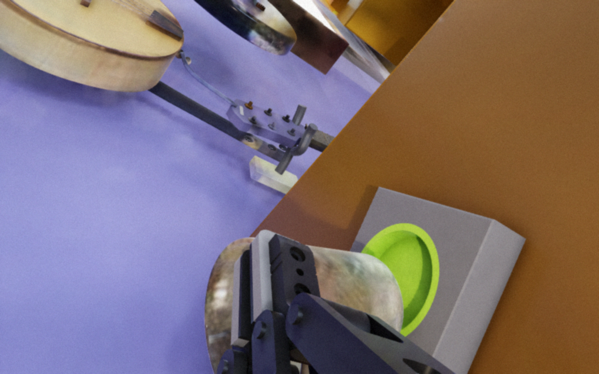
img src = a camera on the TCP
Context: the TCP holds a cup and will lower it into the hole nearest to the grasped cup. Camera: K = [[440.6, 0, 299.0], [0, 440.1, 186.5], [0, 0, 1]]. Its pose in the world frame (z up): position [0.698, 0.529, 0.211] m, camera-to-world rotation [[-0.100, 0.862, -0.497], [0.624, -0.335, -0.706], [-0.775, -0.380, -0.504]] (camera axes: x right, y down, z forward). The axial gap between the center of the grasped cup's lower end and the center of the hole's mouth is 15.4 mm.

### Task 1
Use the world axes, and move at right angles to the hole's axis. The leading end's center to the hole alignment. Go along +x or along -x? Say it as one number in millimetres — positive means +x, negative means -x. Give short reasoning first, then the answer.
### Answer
Move down in the image ≈ -15.8 mm, along [0.91, -0.42, 0.00]
Move farther from the camera ≈ 4.4 mm, along [-0.42, -0.91, 0.00]
x: -15.8 × 0.91 + 4.4 × -0.42 = -16.2 mm
Answer: -16.2
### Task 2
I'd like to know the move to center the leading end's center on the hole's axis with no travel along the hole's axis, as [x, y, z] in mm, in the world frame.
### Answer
[-16.1, 2.6, 0.0]
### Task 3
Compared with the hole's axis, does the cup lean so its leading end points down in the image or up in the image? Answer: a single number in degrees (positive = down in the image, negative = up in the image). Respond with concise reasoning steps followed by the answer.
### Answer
Leading end at (366, 303)
10 mm back along its center line: (353, 306)
If it were straight, that would be at (352, 298)
The difference has a component of 7.1 px down in the image
At about 1.99 px/mm, that's 7.1 / 1.99 = 3.6 mm
Its rear end leans asin(3.6 / 10) = 21° that way, so its leading end points up in the image
Answer: -21
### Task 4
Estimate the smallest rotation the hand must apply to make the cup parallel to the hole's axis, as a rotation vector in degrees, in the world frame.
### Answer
[0, -23, 0]
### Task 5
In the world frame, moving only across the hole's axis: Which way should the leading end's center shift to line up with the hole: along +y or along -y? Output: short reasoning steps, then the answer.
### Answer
Move down in the image ≈ -15.8 mm, along [0.91, -0.42, 0.00]
Move farther from the camera ≈ 4.4 mm, along [-0.42, -0.91, 0.00]
y: -15.8 × -0.42 + 4.4 × -0.91 = 2.6 mm
Answer: +y
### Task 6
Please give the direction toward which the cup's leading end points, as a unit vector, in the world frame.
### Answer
[-0.39, 0.00, -0.92]
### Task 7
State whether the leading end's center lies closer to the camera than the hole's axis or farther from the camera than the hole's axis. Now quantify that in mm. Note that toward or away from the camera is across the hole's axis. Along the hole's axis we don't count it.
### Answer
closer, 4.4 mm
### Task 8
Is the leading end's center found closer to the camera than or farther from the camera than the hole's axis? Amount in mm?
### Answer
closer, 4.4 mm
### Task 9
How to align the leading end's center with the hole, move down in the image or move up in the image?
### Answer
up
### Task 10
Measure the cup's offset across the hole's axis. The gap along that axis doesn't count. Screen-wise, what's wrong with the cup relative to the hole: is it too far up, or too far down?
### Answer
It's too far down on the screen.
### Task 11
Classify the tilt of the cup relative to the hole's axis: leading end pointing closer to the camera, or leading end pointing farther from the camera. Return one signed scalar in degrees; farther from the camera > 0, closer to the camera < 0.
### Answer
10
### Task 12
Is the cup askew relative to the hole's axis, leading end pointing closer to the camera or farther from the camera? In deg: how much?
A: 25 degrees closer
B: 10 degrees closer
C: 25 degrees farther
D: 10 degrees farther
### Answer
D
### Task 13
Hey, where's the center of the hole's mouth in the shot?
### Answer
(389, 280)
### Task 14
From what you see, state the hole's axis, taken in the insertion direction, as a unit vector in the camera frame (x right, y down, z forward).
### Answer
[0.78, 0.38, 0.50]
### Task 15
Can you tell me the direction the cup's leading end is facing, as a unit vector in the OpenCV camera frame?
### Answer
[0.75, 0.01, 0.66]
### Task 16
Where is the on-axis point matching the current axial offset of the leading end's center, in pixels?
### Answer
(370, 273)
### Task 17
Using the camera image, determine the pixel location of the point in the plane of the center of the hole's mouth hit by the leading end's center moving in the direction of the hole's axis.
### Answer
(386, 310)
